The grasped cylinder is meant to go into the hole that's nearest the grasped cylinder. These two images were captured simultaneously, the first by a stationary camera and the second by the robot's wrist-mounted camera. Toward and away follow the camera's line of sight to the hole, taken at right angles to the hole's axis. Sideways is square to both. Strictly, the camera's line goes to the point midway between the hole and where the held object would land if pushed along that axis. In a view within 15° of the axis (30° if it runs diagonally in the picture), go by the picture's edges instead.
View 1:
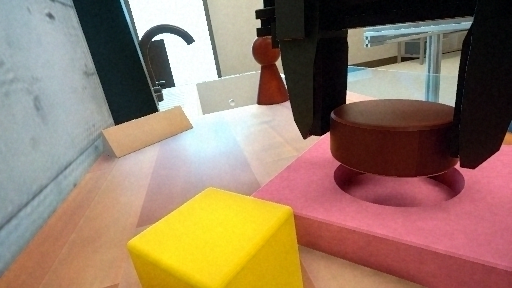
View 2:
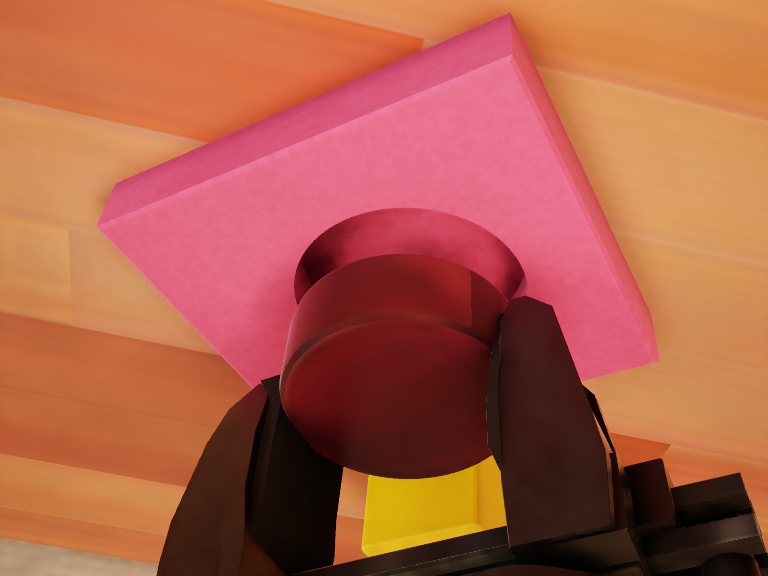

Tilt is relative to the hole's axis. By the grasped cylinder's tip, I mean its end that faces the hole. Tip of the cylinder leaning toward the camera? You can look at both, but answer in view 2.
No

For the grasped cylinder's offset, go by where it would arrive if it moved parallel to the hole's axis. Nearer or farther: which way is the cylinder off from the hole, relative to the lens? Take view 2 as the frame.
Farther
